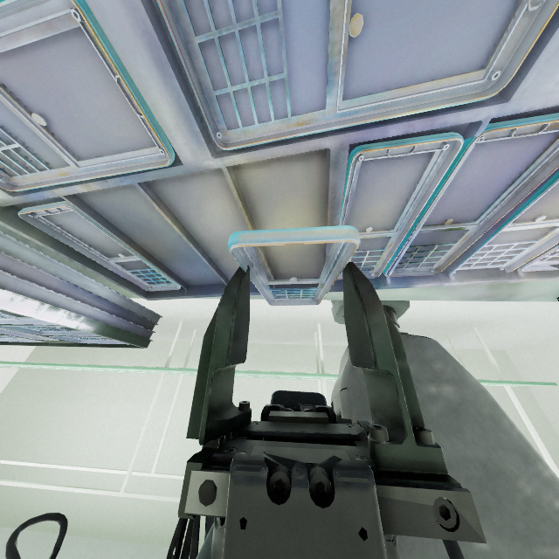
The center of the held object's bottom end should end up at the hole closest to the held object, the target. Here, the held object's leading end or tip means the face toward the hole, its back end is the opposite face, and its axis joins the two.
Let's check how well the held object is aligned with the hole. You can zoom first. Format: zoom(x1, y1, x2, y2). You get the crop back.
zoom(120, 50, 460, 390)
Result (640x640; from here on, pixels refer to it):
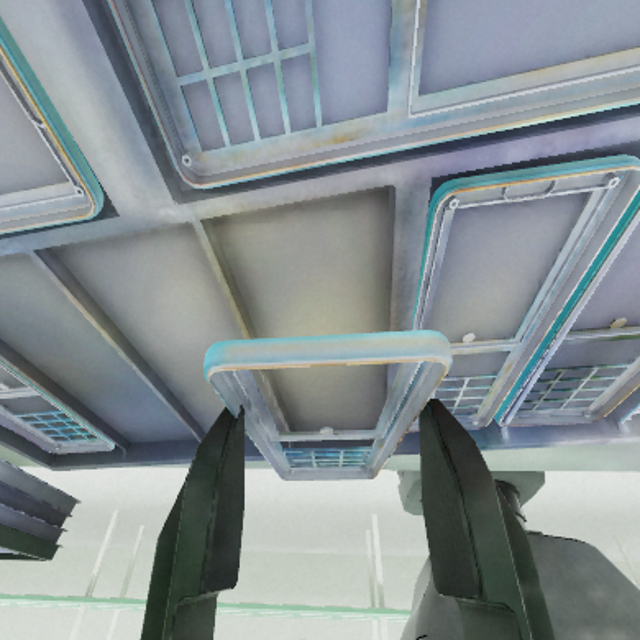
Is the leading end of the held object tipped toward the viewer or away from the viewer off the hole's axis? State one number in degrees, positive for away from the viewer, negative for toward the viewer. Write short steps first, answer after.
Leading end at (326, 431)
10 mm back along its center line: (327, 454)
If it were straight, that would be at (326, 452)
The difference has a component of 2.7 px away from the viewer
At about 1.21 px/mm, that's 2.7 / 1.21 = 2.2 mm
Its back end leans asin(2.2 / 10) = 13° that way, so its leading end points toward the viewer
Answer: -13
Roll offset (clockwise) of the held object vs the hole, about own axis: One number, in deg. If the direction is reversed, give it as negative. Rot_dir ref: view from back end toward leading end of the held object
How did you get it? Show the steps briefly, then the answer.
Across its leading end, its midline runs from (260, 432) to (395, 429)
Matched to the hole, that would run from (261, 435) to (396, 426)
So it's rolled about 6° clockwise
Answer: 6
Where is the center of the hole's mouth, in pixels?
(324, 366)
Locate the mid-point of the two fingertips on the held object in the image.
(325, 401)
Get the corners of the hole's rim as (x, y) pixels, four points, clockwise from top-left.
(198, 220), (398, 177), (385, 437), (293, 444)
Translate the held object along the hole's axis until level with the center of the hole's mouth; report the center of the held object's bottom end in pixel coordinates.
(325, 362)
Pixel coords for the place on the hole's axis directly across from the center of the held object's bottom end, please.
(324, 434)
